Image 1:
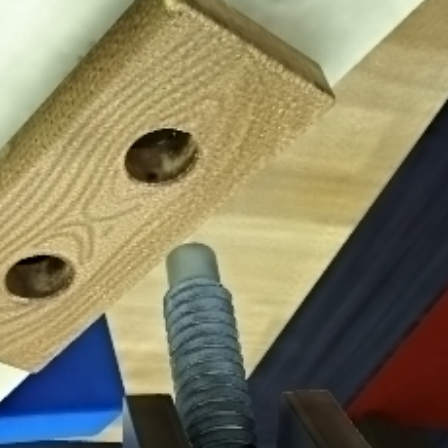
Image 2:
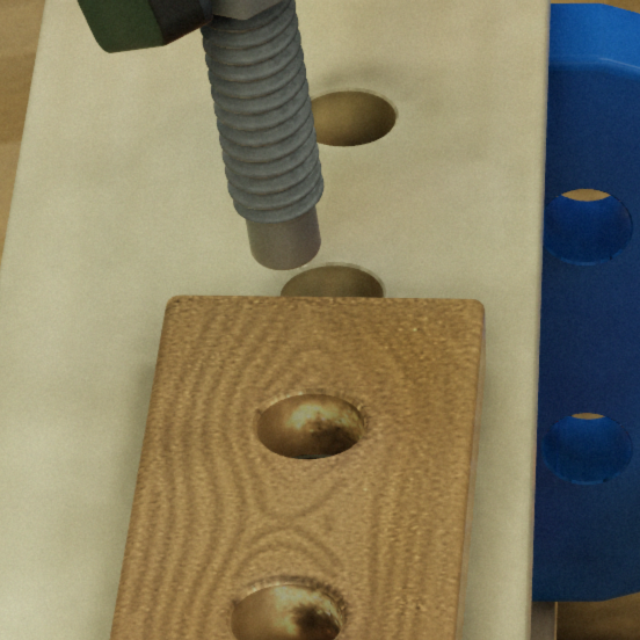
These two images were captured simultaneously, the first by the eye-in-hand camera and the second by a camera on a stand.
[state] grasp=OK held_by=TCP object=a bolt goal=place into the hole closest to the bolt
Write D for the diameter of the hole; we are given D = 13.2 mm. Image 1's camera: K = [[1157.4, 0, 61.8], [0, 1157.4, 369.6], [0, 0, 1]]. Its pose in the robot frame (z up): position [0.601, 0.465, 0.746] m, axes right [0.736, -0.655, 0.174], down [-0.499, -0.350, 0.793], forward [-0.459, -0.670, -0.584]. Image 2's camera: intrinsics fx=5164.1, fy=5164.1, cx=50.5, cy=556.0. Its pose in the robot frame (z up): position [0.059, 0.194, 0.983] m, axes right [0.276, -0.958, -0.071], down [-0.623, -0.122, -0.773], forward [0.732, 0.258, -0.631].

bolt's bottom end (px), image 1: [190, 257]
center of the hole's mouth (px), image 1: [161, 158]
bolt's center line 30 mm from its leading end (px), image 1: [213, 409]
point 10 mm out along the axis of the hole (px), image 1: [173, 197]
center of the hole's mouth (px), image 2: [310, 423]
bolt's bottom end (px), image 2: [286, 249]
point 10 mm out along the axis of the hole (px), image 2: [307, 357]
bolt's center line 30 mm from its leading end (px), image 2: [253, 53]
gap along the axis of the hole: 25.7 mm
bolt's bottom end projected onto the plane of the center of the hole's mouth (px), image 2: [295, 419]
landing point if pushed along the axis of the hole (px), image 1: [156, 151]

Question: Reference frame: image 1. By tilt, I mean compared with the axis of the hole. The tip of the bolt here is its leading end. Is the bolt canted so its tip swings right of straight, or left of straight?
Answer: Right

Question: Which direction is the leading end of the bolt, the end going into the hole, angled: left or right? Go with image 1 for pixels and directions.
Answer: right

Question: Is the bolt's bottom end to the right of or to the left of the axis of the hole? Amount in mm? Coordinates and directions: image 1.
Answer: left, 0.5 mm

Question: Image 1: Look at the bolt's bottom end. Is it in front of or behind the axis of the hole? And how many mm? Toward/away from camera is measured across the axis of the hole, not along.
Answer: in front, 1.9 mm

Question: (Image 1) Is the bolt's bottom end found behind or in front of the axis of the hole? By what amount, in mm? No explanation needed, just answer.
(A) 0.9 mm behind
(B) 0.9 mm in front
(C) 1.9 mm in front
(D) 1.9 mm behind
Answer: C

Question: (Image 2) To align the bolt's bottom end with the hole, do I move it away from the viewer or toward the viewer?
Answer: toward

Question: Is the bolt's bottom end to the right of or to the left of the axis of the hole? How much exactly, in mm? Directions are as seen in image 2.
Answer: left, 1.8 mm
